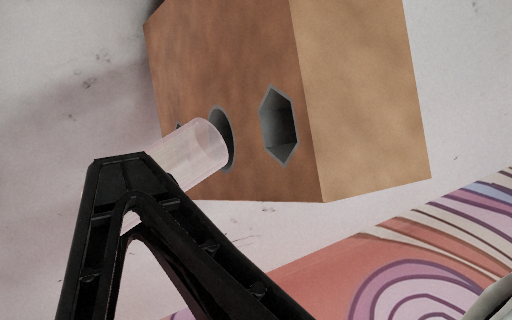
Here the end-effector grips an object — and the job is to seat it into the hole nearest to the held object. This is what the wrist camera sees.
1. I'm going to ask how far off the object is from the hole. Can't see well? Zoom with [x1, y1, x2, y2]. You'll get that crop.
[110, 60, 250, 200]
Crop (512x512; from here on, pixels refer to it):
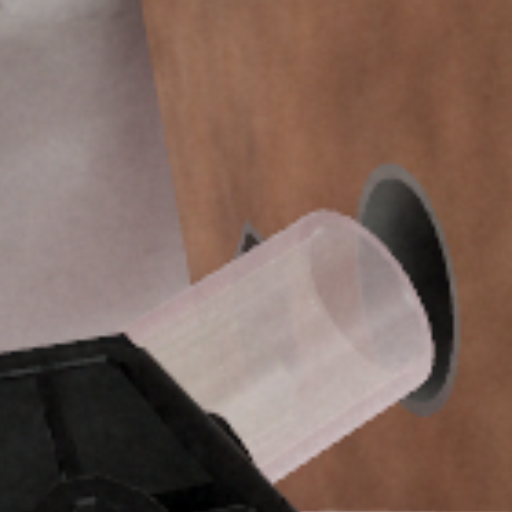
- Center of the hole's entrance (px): [404, 290]
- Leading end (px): [365, 300]
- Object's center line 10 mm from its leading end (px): [261, 365]
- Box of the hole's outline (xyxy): [359, 177, 453, 402]
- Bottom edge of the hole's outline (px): [422, 402]
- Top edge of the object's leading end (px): [318, 209]
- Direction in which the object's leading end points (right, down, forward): [0.71, -0.49, 0.51]
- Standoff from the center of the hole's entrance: 3.1 mm
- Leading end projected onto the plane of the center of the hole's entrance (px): [403, 293]
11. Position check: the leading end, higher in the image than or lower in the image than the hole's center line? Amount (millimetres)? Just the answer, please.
0.2 mm lower
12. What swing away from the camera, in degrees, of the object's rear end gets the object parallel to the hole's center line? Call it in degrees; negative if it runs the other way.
8.3
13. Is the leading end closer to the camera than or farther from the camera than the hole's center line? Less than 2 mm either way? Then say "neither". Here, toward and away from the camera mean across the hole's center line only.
neither
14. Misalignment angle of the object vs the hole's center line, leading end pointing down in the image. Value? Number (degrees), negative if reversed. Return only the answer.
-20.5
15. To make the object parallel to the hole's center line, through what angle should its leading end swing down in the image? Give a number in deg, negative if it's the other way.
20.5
